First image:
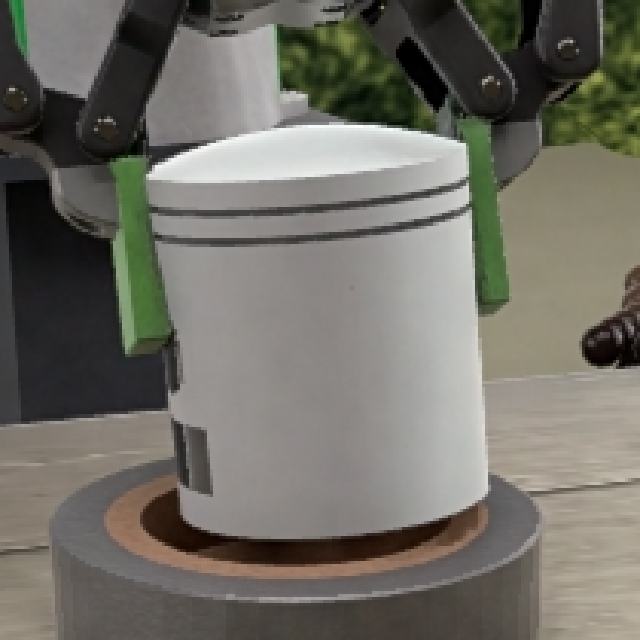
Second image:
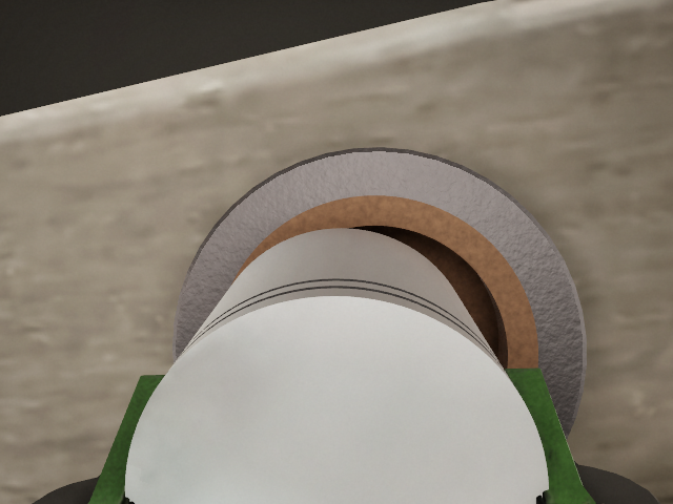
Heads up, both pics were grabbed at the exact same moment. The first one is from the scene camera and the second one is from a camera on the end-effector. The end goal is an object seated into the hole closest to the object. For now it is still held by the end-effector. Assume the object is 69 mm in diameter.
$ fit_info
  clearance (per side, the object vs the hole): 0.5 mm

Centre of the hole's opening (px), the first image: [296, 514]
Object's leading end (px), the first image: [334, 497]
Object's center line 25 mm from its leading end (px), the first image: [324, 386]
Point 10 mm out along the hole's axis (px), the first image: [296, 471]
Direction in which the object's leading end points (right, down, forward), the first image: [0.08, 0.93, 0.36]
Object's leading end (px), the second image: [341, 357]
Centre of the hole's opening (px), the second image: [374, 356]
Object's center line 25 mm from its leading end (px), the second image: [340, 392]
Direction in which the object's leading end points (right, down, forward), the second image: [0.02, -0.18, 0.98]
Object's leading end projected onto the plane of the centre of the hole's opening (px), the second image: [342, 354]
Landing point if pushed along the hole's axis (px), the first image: [334, 512]
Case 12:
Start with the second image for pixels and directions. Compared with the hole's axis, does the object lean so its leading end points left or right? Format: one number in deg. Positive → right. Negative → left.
-4
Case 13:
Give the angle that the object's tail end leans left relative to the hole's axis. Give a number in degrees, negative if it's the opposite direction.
-4
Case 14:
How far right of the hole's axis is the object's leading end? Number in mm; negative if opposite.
-8.6
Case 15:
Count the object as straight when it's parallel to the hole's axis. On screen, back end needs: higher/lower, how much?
Higher, 4°
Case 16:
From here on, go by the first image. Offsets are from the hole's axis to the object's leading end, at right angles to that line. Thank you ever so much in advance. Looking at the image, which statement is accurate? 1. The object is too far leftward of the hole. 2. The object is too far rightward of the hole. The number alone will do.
2
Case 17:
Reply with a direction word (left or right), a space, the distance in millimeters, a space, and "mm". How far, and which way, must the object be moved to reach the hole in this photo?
left 8.5 mm
